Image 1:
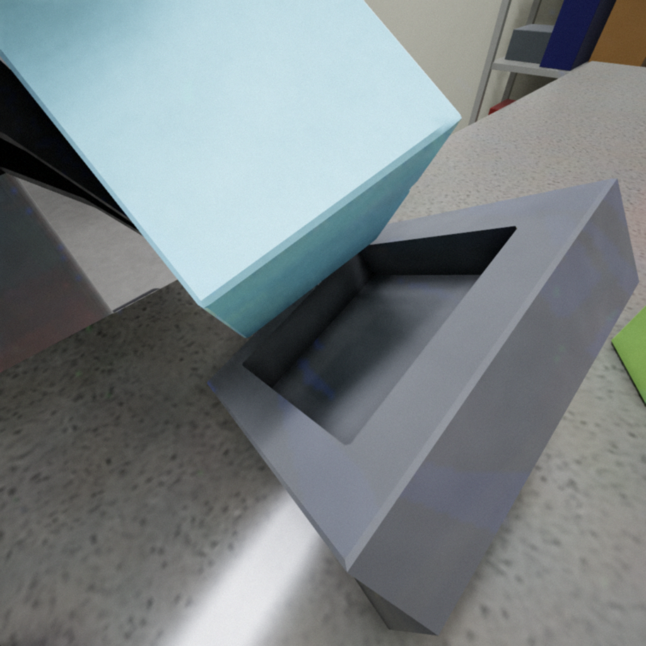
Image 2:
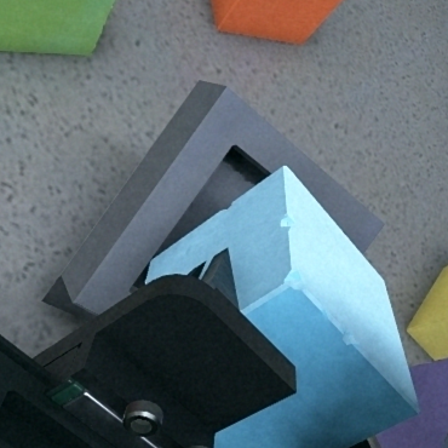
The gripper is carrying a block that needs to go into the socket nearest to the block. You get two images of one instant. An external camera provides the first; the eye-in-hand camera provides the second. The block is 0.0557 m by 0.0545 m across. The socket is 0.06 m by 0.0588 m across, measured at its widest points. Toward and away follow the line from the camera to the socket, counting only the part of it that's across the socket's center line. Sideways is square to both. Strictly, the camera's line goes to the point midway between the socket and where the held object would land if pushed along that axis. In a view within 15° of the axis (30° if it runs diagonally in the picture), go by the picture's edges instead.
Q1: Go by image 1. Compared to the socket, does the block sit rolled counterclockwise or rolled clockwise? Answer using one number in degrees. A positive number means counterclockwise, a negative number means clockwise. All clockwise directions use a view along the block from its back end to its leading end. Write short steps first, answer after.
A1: Across its leading end, its midline runs from (231, 330) to (407, 197)
Matched to the socket, that would run from (229, 327) to (400, 205)
So it's rolled about 9° clockwise
Answer: -9
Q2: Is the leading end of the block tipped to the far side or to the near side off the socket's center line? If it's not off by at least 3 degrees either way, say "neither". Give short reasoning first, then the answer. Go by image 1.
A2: If it were straight, the block would be seen about 73° from end-on
It's seen about 100° from end-on
Its back end leans 100 - 73 = 27° to the far side, so its leading end points to the near side
Answer: near side
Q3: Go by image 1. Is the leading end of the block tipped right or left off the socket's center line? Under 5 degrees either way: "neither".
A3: neither
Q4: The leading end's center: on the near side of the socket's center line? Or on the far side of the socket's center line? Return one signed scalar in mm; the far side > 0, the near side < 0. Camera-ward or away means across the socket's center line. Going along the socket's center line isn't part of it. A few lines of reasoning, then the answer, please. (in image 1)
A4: Image 1: leading end at (324, 259), socket at (353, 308)
Image 2: leading end at (267, 270), socket at (244, 261)
Let g be the gap along the axis, d the offset away from image 1's camera, and s the offset to the right in image 1
s ≈ 1.5 mm
In image 1 it looks 13.5 mm out along the axis: 0.89 g + 0.45 d = 13.5
In image 2 it looks -2.7 mm across the axis (down is positive): 0.93 d - 0.35 s = -2.7
Solving: g = 16.4 mm, d = -2.3 mm
Answer: -2.3
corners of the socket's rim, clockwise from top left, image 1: (355, 246), (519, 225), (347, 447), (241, 364)
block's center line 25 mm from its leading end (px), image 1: (259, 180)
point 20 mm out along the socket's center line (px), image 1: (309, 249)
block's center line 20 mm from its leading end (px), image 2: (268, 308)
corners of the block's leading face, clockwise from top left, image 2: (149, 260), (285, 162), (384, 279), (253, 356)
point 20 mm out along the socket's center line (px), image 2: (268, 281)
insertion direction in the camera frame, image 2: [-0.39, -0.33, 0.86]
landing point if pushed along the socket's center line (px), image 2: (248, 254)
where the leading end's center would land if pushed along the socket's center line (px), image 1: (360, 308)
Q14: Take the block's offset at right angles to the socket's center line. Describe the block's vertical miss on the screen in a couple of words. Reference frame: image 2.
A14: Too far up
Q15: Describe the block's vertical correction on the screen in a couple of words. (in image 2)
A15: Move it down
